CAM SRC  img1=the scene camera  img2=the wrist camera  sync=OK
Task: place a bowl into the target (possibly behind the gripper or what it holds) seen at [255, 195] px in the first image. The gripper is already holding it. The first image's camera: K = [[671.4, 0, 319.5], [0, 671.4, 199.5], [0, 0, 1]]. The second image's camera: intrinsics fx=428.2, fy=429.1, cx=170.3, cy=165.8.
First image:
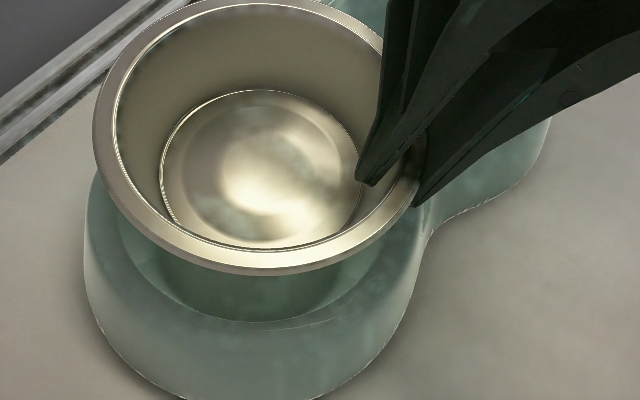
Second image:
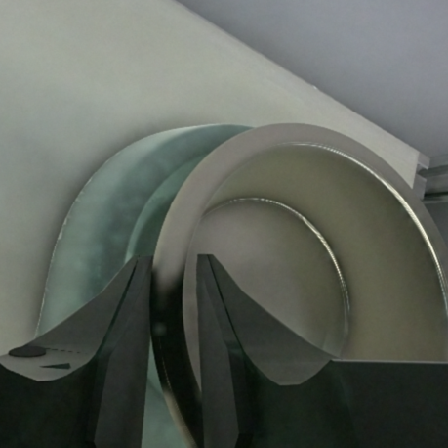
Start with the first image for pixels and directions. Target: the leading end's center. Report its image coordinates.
(263, 170)
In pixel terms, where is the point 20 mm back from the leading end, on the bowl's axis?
(264, 147)
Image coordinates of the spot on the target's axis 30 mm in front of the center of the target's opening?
(258, 153)
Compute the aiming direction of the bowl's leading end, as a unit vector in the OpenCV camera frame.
[-0.10, 0.47, 0.88]
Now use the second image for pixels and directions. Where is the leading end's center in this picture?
(262, 303)
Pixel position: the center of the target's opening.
(254, 280)
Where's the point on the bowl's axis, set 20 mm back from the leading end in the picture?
(291, 303)
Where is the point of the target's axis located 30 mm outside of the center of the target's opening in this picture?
(297, 287)
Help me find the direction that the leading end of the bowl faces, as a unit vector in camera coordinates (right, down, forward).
[-0.38, 0.28, 0.88]
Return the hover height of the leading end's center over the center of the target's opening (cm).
0.79
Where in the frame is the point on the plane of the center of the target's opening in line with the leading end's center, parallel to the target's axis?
(252, 300)
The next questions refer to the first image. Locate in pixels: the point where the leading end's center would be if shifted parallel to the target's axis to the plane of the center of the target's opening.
(262, 181)
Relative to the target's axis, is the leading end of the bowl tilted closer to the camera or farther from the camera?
Farther
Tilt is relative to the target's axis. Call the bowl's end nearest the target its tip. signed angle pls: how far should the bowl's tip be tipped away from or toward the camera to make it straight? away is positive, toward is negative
-7°
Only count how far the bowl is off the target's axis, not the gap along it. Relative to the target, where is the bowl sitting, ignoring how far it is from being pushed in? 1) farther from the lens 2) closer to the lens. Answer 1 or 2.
1
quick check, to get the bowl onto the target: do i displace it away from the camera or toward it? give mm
toward the camera, 8.3 mm
